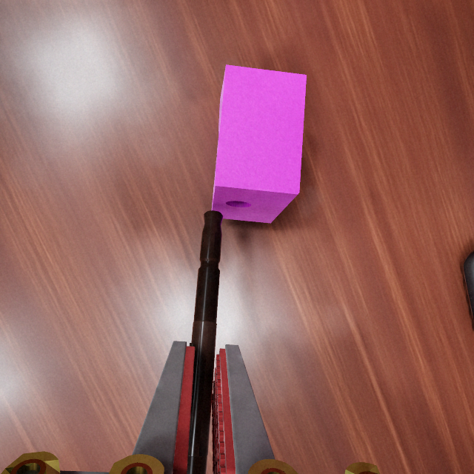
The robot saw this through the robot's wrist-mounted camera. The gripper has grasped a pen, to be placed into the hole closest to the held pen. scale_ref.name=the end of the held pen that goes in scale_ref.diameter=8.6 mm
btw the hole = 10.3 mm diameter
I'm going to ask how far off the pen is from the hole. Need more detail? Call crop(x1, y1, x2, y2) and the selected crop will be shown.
crop(170, 170, 280, 280)
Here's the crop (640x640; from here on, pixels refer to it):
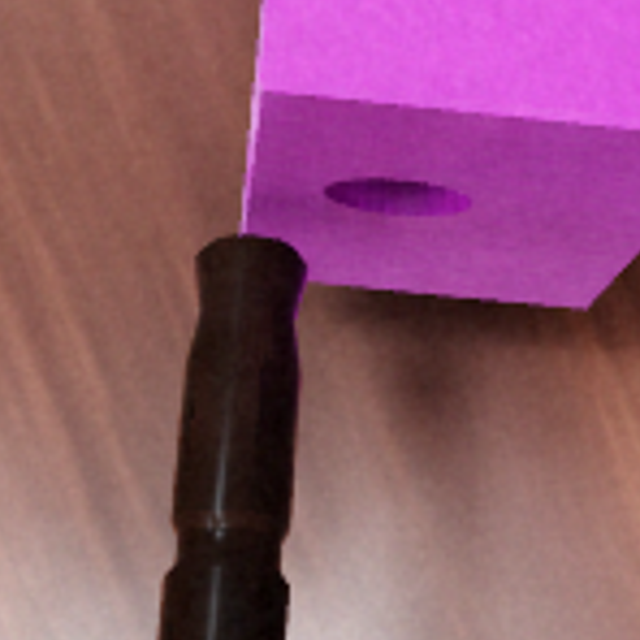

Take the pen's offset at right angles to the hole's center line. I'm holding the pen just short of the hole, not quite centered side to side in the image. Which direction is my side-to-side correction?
Rightward.

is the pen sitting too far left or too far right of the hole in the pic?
too far left

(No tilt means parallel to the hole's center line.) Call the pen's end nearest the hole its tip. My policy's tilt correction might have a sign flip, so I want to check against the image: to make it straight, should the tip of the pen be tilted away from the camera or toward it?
The tip should be tilted toward the camera.

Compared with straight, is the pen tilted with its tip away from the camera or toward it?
It's tilted with its tip away from the camera.

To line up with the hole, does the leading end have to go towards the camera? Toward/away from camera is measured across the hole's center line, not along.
yes

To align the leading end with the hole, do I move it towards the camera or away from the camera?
towards

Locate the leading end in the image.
[251, 253]

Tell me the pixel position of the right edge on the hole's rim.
[473, 204]

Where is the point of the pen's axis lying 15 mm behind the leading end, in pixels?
[236, 456]

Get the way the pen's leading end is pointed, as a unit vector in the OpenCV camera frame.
[0.05, -0.94, 0.33]

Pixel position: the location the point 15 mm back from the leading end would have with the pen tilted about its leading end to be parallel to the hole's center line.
[232, 464]

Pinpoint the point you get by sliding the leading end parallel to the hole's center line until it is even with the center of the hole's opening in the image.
[256, 206]

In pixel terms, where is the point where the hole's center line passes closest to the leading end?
[393, 247]
